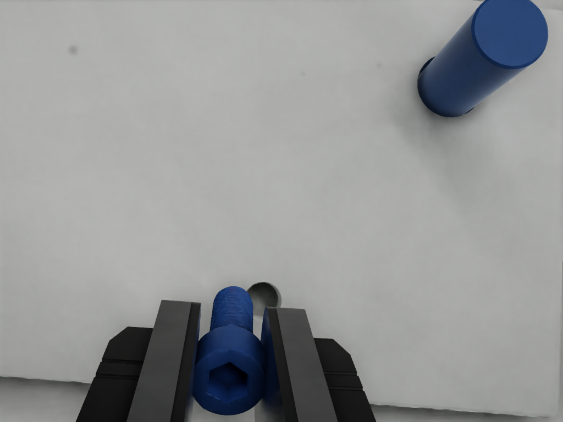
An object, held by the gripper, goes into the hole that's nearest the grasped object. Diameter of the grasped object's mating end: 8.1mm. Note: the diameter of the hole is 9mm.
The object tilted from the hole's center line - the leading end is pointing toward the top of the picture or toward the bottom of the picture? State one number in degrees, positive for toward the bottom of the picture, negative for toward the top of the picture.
-25

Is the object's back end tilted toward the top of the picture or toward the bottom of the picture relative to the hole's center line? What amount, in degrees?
25° down
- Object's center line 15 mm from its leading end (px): [230, 341]
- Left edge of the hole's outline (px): [244, 300]
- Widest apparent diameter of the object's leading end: 40 px
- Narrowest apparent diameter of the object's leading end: 36 px
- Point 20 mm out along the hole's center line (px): [265, 304]
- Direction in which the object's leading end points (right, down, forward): [-0.04, -0.31, 0.95]
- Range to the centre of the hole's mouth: 15.2 cm
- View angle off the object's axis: 27°

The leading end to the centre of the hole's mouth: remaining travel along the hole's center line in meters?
Hard to tell when looking along the axis: probably 0.019 to 0.035 m. A look from the side would help.
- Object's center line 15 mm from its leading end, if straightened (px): [232, 307]
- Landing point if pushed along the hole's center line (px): [234, 300]
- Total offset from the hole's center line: 0.007 m
